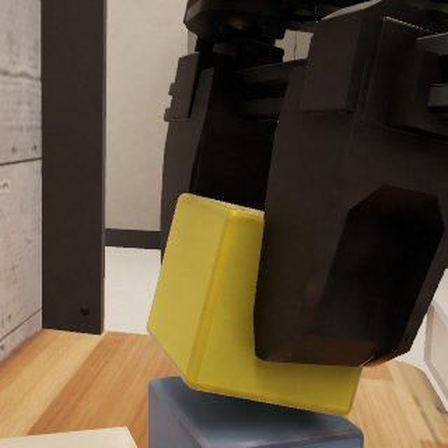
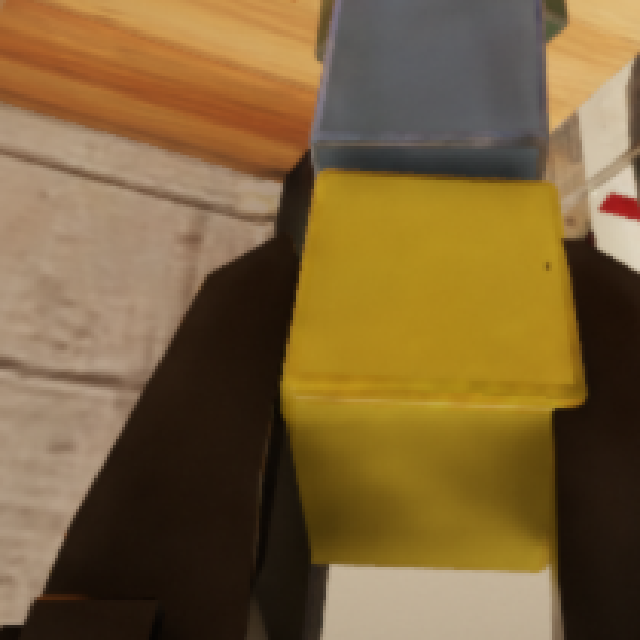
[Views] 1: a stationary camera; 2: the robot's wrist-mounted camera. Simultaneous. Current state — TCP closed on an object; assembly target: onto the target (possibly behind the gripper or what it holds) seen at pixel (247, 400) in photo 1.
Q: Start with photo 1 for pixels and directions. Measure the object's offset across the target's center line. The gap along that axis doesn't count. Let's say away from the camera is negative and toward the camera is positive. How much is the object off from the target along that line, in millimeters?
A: +1 mm

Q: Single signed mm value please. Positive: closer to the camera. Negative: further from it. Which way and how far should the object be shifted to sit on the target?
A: -1

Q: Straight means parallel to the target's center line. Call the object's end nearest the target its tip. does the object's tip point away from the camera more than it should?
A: no

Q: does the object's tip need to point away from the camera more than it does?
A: yes

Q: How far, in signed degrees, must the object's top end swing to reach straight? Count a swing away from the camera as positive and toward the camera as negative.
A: -6°

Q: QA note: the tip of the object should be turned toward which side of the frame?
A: Right

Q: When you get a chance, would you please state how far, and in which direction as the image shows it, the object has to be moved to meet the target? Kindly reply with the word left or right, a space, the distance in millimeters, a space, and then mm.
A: right 2 mm
